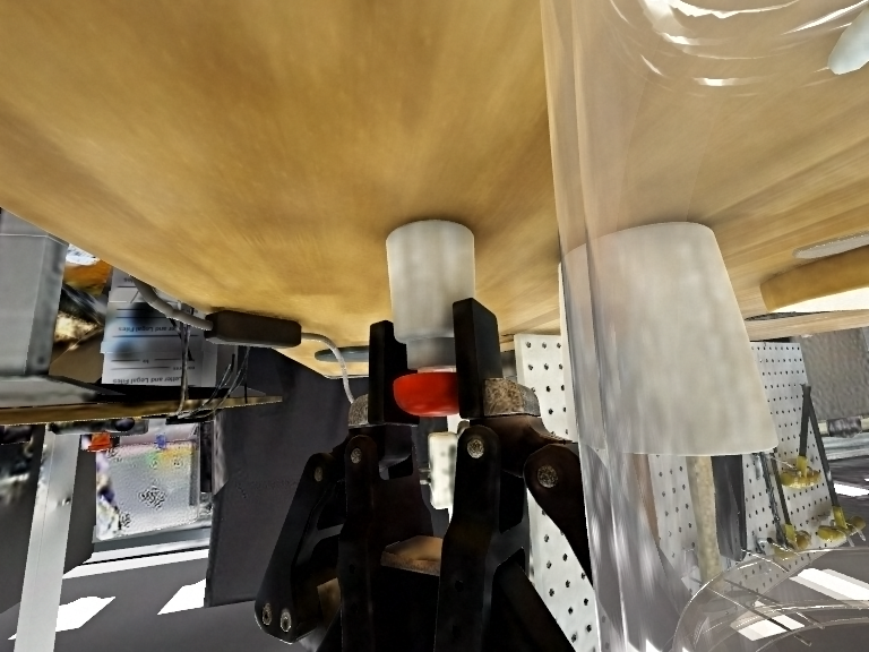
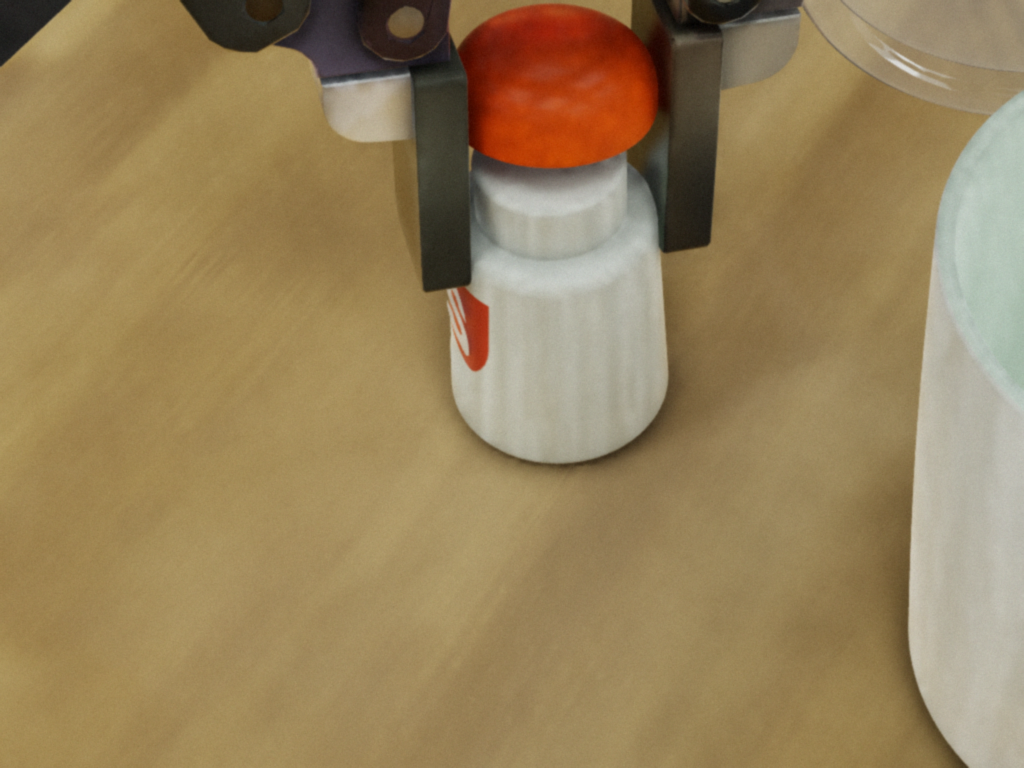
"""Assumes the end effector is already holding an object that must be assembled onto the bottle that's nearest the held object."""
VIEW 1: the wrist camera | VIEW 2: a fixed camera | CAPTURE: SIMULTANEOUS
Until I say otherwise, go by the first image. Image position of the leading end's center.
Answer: (435, 380)
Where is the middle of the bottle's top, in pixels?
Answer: (437, 367)
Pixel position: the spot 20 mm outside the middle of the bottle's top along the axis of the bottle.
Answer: (440, 423)
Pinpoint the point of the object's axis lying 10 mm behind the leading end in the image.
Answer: (436, 409)
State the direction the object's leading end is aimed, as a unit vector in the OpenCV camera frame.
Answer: [-0.04, -0.94, 0.34]
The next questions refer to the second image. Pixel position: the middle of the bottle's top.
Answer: (548, 156)
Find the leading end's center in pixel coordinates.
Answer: (551, 108)
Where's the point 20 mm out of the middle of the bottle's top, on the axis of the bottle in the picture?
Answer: (542, 49)
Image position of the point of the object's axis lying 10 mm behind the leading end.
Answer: (551, 47)
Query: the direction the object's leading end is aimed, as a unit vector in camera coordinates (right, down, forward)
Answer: [0.01, 0.74, 0.67]
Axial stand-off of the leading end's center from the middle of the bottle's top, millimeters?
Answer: 4.6 mm
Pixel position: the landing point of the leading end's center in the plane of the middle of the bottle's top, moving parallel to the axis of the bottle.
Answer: (552, 131)
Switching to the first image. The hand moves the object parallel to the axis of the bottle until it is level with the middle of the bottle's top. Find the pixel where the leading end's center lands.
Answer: (434, 367)
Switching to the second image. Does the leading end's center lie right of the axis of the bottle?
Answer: Yes
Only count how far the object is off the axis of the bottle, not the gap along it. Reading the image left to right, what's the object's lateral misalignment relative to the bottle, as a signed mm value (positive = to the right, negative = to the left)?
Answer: +0.8 mm
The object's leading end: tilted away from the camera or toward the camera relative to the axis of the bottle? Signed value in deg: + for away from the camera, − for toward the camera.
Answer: -9.4
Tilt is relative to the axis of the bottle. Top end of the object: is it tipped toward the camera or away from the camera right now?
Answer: away
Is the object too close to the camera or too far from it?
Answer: Too far
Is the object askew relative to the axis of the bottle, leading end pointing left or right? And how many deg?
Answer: 2.2° left
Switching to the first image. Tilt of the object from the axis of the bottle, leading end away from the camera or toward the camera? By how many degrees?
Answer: 9.6° away
